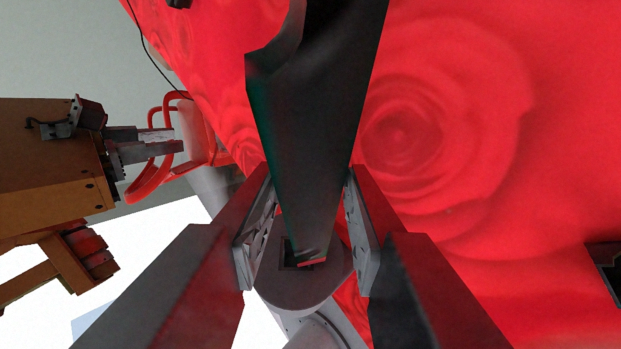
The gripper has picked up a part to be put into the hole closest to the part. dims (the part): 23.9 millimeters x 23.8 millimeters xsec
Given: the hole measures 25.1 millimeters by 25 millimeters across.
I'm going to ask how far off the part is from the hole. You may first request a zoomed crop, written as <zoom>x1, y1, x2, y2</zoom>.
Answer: <zoom>260, 190, 360, 290</zoom>
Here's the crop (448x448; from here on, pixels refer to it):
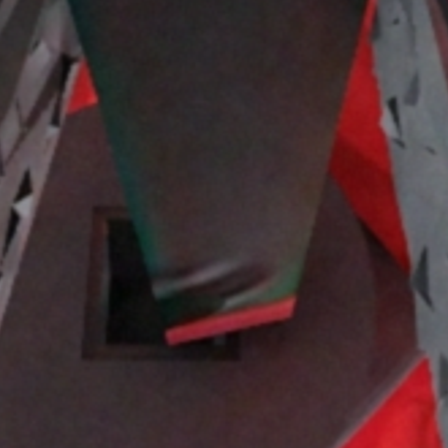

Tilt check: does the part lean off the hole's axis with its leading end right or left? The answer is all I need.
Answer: right

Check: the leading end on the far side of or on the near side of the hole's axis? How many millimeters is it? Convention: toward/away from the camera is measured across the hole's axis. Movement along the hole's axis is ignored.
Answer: 1 mm to the far side

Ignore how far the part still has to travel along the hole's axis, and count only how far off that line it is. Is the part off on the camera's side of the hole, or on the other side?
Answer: the other side

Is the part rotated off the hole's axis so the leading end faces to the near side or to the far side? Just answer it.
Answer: far side

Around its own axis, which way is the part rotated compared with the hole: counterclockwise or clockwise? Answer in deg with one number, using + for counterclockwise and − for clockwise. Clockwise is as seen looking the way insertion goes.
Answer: 11.3

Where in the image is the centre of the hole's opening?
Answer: [163, 279]

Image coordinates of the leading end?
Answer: [217, 267]

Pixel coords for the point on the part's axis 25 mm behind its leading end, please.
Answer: [215, 229]

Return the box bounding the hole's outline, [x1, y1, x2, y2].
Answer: [96, 218, 225, 344]

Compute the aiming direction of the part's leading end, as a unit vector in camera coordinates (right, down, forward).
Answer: [0.01, 0.58, 0.82]

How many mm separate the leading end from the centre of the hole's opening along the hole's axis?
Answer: 7 mm

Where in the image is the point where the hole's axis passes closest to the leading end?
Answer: [164, 266]

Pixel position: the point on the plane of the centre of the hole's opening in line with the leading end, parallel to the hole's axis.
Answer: [215, 280]

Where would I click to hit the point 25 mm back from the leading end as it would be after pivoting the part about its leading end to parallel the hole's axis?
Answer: [226, 216]
